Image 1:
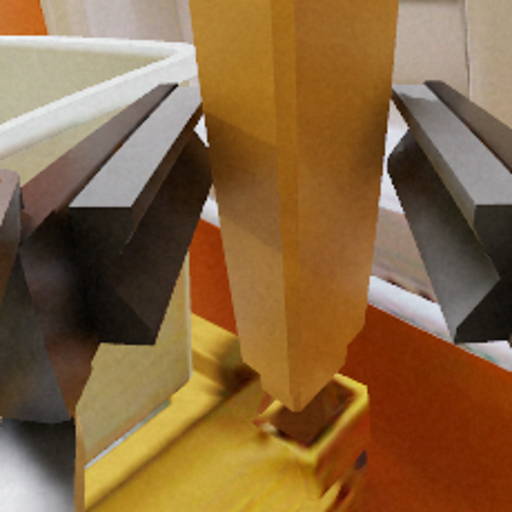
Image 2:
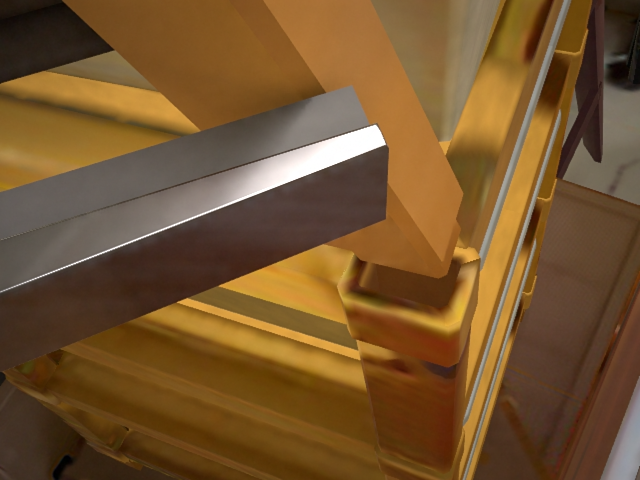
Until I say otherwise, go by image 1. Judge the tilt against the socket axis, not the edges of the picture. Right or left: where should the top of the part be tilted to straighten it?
left
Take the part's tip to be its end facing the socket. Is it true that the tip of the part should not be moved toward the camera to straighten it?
No
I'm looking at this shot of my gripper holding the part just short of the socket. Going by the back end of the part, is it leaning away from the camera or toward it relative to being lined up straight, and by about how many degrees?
Toward the camera, 17°
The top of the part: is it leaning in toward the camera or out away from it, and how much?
In toward the camera, 17 degrees
